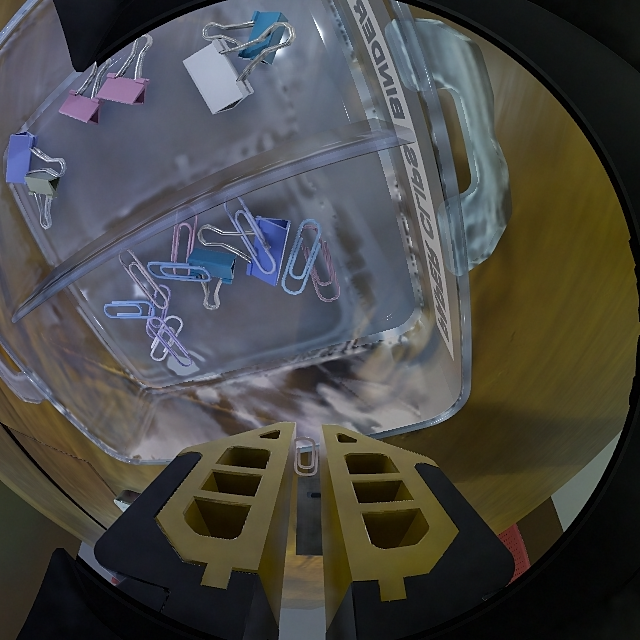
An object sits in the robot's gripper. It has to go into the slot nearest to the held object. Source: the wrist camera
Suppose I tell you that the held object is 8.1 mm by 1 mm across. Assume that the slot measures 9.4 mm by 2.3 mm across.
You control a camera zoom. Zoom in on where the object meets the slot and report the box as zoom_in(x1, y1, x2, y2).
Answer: zoom_in(260, 410, 360, 510)
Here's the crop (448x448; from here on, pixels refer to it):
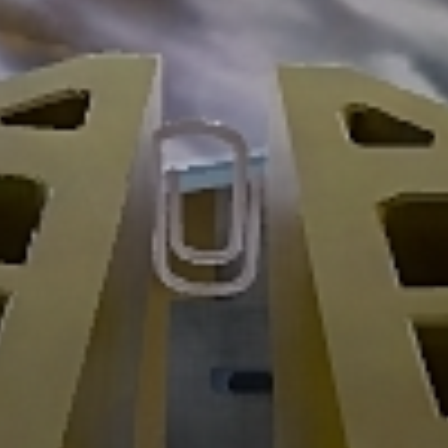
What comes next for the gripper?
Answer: Swing the object's back end 6° to the left and 18° toward the bottom of the picture, pivoting on its leading end. Move the object 4.8 mm to the right and 7.4 mm toward the bottom of the picture. Then push it straight in.
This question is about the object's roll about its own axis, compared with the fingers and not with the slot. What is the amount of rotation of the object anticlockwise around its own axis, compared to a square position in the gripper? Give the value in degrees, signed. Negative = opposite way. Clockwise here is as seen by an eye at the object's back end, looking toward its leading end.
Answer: -2
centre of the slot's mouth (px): x=264, y=380
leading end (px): x=205, y=292
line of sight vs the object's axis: 23°
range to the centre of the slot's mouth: 12.2 cm
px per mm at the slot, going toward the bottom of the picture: 11.5
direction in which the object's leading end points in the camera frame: [-0.04, 0.78, 0.62]
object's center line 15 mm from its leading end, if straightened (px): x=182, y=274
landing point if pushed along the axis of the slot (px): x=207, y=294
